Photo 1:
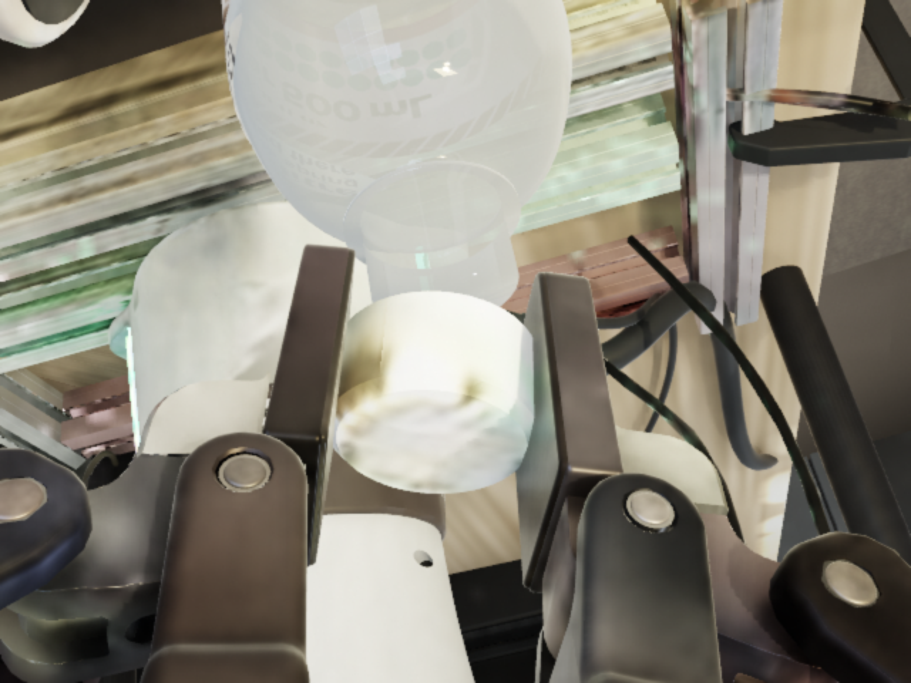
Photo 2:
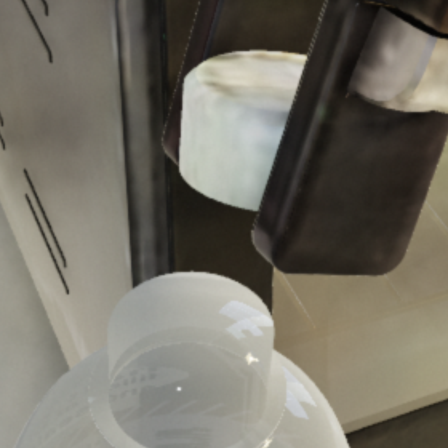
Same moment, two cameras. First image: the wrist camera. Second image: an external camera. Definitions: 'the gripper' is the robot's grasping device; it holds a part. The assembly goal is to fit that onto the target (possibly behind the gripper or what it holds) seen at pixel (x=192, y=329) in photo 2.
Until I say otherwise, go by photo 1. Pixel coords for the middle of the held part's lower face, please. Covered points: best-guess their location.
[437, 357]
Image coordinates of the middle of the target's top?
[445, 289]
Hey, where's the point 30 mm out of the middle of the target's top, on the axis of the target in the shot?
[478, 461]
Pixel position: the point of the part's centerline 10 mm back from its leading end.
[433, 419]
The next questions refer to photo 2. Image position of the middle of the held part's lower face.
[274, 171]
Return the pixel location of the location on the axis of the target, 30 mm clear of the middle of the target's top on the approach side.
[199, 172]
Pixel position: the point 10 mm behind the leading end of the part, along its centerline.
[281, 107]
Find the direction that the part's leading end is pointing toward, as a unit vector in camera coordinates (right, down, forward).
[-0.14, 0.89, 0.44]
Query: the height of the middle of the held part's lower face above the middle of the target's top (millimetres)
20.5 mm
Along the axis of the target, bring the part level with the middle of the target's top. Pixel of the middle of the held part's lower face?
[264, 272]
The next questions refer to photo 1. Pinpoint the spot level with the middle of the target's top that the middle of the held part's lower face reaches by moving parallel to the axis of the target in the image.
[415, 235]
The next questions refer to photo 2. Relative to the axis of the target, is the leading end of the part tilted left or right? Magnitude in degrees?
0°
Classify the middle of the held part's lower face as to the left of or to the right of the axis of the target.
right
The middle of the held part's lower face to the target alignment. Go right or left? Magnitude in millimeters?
left, 10.1 mm
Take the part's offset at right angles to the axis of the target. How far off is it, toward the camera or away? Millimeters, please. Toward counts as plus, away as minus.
-12.8 mm
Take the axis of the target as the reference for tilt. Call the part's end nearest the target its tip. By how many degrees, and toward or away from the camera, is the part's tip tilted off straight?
15 degrees, toward the camera.
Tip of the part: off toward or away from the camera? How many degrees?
Toward, 15°
